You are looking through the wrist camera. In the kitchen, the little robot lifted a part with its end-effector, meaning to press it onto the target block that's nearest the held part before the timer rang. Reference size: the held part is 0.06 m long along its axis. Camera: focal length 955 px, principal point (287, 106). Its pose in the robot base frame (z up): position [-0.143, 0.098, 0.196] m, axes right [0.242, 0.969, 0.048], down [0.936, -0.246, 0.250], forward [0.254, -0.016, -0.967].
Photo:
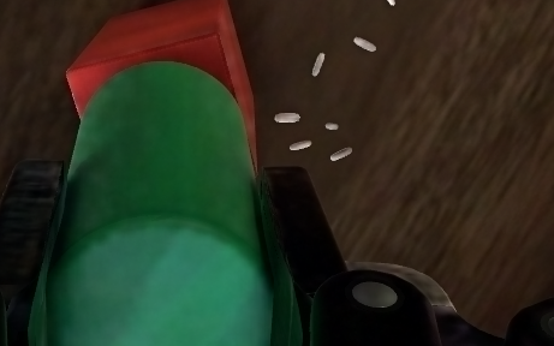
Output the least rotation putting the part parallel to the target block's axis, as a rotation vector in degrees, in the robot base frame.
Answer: [2, -7, 0]
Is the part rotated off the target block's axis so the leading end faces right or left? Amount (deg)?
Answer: left, 6°
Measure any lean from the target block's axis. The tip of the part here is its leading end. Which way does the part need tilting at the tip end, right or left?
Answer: Right
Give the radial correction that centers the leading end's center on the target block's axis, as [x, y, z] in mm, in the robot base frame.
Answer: [-0.3, -0.4, 0.0]
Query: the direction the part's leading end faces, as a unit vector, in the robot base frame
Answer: [-0.13, -0.04, -0.99]
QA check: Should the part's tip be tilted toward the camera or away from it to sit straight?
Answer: The tip should be tilted 5° away from the camera.
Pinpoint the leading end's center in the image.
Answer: (163, 135)
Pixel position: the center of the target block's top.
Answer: (163, 126)
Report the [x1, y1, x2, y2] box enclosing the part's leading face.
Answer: [80, 59, 245, 207]
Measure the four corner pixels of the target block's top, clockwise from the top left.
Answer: (63, 70), (218, 31), (259, 179), (109, 216)
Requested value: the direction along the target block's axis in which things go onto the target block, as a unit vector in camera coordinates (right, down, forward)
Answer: [-0.05, -0.25, 0.97]
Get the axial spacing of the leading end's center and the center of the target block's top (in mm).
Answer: 5.8 mm
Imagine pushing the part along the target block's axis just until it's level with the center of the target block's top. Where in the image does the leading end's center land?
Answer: (165, 126)
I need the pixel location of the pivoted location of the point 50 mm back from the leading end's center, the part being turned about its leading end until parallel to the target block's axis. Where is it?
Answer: (132, 246)
